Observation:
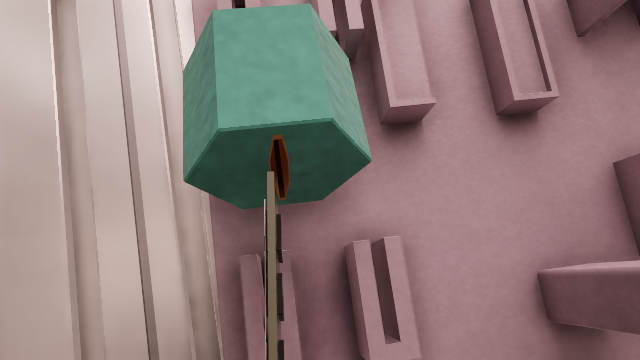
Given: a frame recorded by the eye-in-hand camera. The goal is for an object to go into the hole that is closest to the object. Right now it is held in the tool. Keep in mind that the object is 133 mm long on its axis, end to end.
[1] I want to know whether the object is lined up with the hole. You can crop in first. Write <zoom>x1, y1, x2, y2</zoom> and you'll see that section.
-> <zoom>120, 60, 420, 360</zoom>
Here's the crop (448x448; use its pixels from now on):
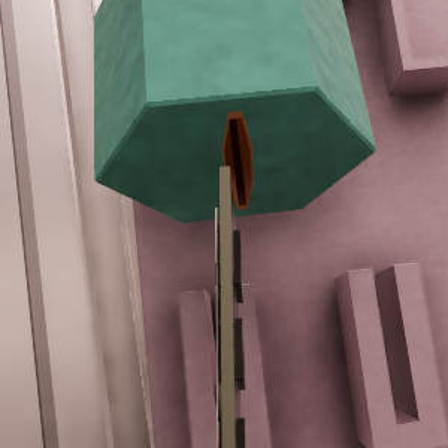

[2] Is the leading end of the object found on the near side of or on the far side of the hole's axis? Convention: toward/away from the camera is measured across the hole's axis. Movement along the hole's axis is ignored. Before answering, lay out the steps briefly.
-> Leading end at [229, 207], hole at [239, 167]
Gap along the axis ≈ 8.5 mm
Pushed straight in, it lands at [225, 163]
Its miss has a component of 5.0 px to the near side
Scale that way ≈ 2.7 px/mm
Offset = 5.0 / 2.7 = 1.9 mm
Answer: Near side

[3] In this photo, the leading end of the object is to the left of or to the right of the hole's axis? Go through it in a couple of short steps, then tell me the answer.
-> Leading end at [229, 207], hole at [239, 167]
Gap along the axis ≈ 8.5 mm
Pushed straight in, it lands at [225, 163]
Its miss has a component of 13.5 px left
Scale that way ≈ 5.67 px/mm
Offset = 13.5 / 5.67 = 2.4 mm
Answer: Left

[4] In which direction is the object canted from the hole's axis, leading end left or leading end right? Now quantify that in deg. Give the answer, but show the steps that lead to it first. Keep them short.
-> Leading end at [229, 207]
30 mm back along its center line: [232, 391]
If it were straight, that would be at [249, 388]
The difference has a component of 17.1 px left
At about 6.73 px/mm, that's 17.1 / 6.73 = 2.5 mm
Its rear end leans asin(2.5 / 30) = 5° that way, so its leading end points right
Answer: 5° right

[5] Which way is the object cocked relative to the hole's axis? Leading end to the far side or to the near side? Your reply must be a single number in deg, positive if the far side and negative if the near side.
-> -2

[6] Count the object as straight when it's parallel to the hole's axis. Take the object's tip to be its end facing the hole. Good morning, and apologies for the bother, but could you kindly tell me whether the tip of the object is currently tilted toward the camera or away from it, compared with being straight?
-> Toward

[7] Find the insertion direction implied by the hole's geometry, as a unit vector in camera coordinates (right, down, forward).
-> [-0.15, -0.88, 0.45]

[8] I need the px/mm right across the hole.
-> 5.6

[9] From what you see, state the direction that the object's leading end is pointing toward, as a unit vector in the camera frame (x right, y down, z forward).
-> [-0.06, -0.91, 0.42]

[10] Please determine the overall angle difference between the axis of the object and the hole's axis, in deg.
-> 5
